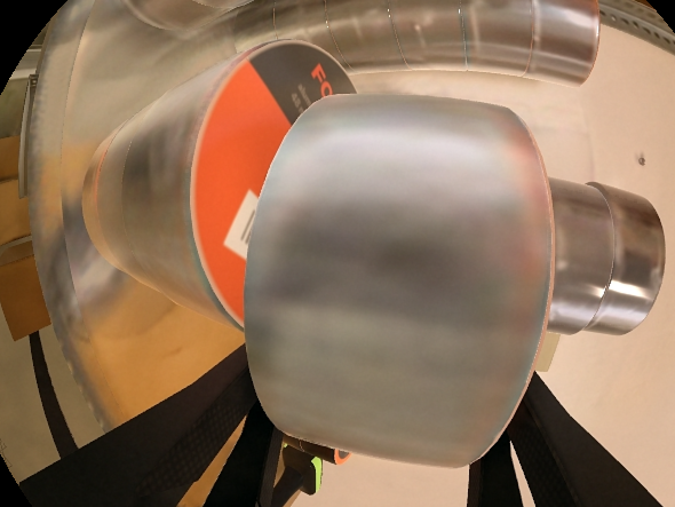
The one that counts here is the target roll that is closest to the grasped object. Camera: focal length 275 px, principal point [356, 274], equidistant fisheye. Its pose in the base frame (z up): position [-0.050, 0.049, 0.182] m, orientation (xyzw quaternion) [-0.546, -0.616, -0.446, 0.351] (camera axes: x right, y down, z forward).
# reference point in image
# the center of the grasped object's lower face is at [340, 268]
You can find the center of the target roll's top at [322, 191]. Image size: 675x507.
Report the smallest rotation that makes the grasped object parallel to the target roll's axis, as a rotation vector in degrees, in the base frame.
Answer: [9, 2, 0]

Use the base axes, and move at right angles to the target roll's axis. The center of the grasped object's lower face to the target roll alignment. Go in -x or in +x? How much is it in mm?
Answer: -x, 30.4 mm

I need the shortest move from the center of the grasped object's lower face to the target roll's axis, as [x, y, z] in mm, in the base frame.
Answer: [-30.4, -0.8, 0.0]

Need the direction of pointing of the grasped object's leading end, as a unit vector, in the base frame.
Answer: [0.03, -0.15, -0.99]

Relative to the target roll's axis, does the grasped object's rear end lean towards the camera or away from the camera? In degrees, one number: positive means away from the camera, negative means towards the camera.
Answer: 8.9

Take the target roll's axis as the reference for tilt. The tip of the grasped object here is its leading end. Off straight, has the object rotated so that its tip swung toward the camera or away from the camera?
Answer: Toward the camera

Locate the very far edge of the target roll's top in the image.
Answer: [371, 209]

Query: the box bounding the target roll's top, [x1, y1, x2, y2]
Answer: [191, 39, 373, 343]

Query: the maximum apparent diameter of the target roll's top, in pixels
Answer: 304 px

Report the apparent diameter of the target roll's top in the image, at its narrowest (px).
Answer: 181 px

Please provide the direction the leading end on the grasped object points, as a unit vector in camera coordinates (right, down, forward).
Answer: [-0.97, -0.13, 0.21]

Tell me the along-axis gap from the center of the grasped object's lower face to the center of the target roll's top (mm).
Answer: 13.5 mm

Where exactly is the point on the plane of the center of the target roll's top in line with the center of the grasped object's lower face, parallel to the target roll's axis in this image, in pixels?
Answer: [311, 263]
